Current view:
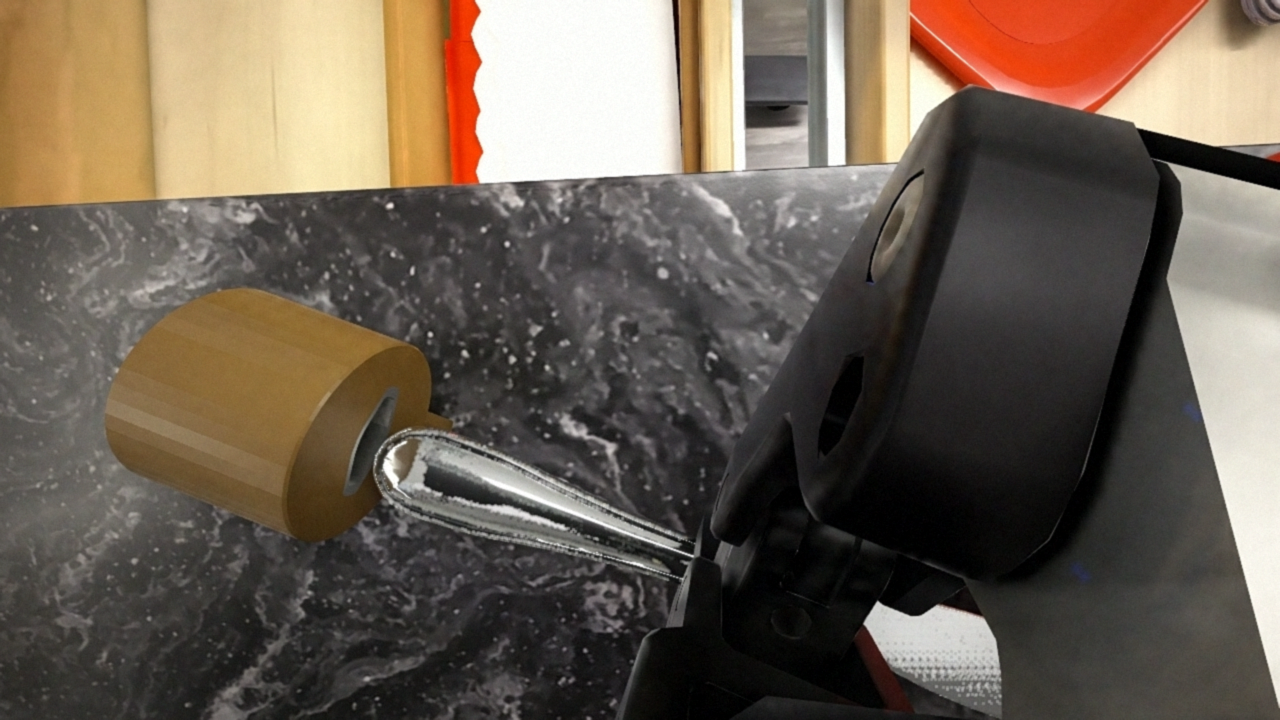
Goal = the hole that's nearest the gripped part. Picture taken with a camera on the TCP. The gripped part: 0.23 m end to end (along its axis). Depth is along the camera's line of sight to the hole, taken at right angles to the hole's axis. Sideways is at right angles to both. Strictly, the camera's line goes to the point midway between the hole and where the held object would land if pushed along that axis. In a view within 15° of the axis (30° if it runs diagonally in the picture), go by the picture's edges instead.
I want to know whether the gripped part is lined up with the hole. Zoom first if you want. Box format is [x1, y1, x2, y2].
[270, 210, 710, 650]
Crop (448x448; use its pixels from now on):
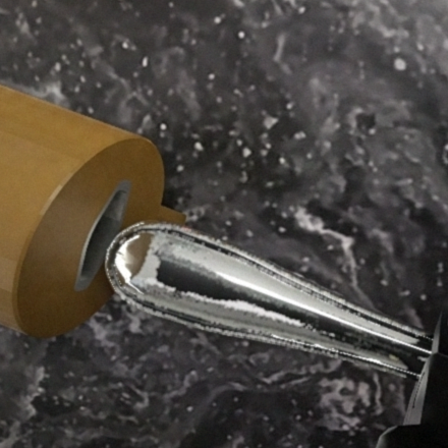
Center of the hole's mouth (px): [103, 234]
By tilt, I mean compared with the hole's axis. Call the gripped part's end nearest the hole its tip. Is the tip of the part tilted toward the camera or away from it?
toward
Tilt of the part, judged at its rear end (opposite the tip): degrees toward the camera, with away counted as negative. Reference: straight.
-3°
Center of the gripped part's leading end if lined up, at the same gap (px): [111, 237]
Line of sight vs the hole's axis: 63°
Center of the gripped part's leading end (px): [109, 248]
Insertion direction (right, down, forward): [-0.94, -0.34, 0.07]
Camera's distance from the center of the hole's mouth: 12.9 cm
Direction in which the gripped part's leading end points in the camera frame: [-0.95, -0.32, 0.00]
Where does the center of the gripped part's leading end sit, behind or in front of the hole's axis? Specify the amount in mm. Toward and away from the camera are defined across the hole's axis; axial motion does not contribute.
1.9 mm behind
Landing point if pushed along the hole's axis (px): [102, 246]
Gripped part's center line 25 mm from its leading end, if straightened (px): [211, 288]
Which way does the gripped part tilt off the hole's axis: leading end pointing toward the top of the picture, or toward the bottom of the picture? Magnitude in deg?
2° down
